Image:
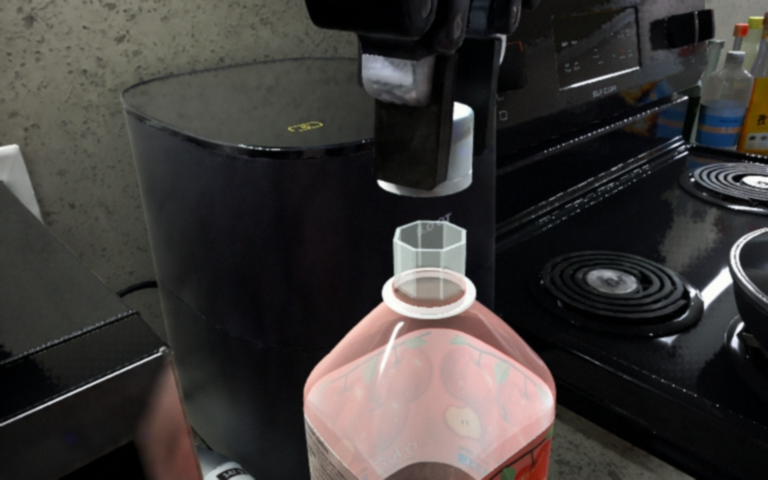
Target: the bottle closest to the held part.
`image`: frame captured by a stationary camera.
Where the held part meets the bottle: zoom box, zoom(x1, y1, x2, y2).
zoom(360, 130, 500, 270)
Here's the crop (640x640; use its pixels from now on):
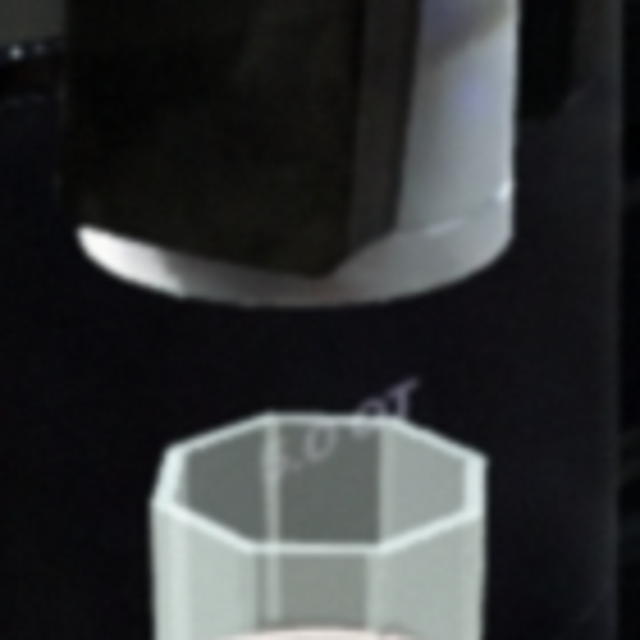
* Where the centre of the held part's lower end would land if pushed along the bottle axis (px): (294, 452)
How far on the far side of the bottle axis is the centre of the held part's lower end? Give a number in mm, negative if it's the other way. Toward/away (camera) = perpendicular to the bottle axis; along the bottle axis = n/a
5
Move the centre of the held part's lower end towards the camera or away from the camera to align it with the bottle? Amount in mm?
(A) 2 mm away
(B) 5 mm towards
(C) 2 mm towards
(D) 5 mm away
B
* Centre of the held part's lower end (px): (294, 230)
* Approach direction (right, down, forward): [0.03, 0.90, 0.43]
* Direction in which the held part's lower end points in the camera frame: [0.02, 0.90, 0.44]
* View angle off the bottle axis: 65°
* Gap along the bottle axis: 17 mm
